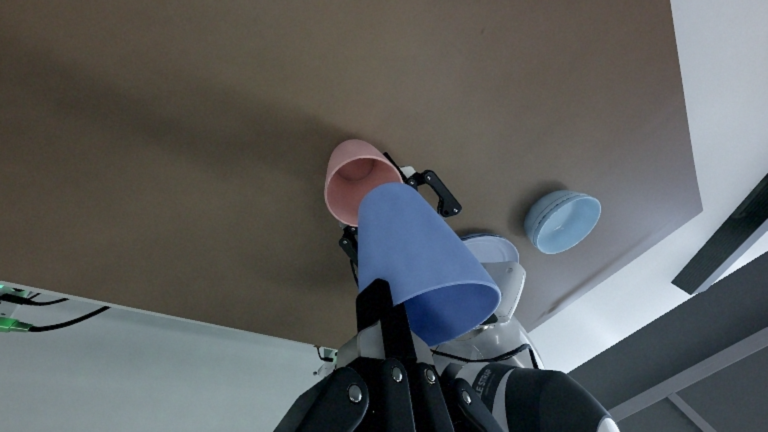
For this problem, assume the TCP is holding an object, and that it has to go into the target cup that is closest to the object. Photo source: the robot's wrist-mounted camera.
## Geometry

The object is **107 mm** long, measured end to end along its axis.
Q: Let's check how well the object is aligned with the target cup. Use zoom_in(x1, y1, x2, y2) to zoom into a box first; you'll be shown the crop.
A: zoom_in(210, 120, 510, 420)
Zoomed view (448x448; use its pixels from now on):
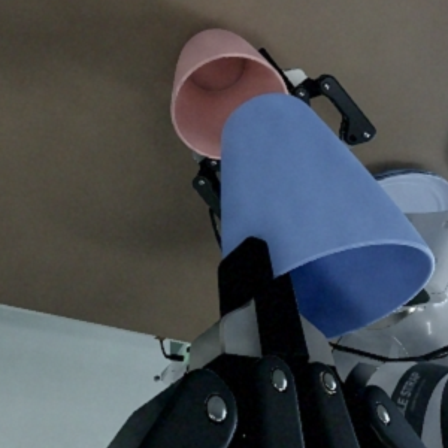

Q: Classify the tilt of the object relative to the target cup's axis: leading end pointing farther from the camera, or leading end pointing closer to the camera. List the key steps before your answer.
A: If it were straight, the object would be seen about 34° from end-on
It's seen about 42° from end-on
Its rear end leans 42 - 34 = 8° farther from the camera, so its leading end points closer to the camera
Answer: closer

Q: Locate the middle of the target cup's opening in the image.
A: (231, 111)

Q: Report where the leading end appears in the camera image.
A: (267, 130)

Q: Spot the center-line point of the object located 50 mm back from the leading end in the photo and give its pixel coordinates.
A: (291, 193)

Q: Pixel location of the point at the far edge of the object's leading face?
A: (278, 159)

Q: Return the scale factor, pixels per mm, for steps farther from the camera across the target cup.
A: 1.3

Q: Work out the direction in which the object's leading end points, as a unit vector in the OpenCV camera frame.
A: [-0.23, -0.65, 0.72]

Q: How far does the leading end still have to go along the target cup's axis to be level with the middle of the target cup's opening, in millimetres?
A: 31.6 mm

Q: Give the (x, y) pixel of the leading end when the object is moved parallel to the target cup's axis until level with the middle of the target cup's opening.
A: (256, 106)

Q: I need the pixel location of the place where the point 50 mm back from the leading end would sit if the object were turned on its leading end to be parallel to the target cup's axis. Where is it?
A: (292, 181)
